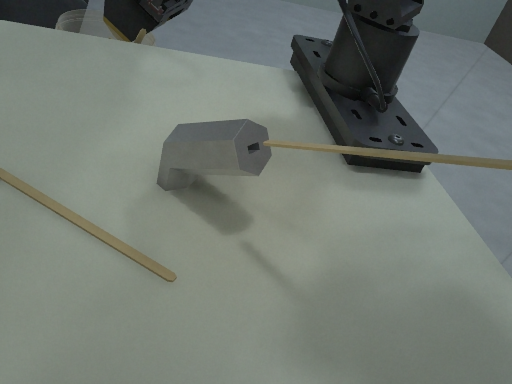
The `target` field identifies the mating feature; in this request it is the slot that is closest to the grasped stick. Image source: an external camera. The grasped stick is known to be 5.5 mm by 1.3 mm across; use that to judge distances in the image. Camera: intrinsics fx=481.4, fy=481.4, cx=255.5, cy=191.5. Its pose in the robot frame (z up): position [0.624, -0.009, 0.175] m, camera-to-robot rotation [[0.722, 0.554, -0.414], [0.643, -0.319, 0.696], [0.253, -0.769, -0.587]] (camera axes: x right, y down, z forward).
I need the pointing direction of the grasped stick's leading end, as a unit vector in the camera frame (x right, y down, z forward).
[-0.68, -0.14, 0.72]
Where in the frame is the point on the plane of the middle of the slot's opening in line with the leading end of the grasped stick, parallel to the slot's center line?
(239, 143)
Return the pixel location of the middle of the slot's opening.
(253, 148)
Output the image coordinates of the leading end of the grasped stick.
(265, 142)
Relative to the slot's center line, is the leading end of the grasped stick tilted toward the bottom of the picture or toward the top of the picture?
Up
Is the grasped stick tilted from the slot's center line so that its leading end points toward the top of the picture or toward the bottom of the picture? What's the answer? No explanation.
Up
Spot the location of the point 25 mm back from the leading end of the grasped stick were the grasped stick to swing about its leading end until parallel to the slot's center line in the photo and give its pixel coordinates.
(310, 141)
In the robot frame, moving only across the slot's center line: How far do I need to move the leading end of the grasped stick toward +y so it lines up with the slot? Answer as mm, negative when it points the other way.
9
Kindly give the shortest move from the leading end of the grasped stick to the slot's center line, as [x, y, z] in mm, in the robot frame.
[2.5, 9.0, -3.9]
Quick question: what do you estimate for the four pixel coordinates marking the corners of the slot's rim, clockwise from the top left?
(247, 146), (258, 141), (259, 149), (248, 154)
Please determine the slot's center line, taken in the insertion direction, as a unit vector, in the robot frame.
[-0.84, 0.00, -0.54]
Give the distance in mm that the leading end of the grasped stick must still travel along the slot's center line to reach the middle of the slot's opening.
16 mm
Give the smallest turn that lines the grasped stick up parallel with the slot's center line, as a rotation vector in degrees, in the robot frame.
[-3, -4, 5]
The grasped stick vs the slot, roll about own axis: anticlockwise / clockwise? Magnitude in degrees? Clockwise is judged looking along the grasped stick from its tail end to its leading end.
Can't tell exactly from this view: probably between 18° clockwise and 14° anticlockwise. I'd look again from closer, or from another side.
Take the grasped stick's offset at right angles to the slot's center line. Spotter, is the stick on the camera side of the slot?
Yes
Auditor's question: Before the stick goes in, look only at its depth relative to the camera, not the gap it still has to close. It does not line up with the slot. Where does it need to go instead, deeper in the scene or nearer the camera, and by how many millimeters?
Deeper in the scene, 10 mm
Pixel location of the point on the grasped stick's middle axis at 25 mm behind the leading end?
(307, 146)
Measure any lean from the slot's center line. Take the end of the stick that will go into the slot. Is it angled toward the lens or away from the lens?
Away from the lens
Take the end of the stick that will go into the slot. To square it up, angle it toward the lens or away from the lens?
Toward the lens
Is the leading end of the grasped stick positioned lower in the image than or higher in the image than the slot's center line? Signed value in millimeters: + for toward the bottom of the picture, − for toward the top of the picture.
-2
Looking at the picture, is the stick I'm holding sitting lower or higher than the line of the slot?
higher
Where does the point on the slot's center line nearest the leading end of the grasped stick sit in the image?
(279, 147)
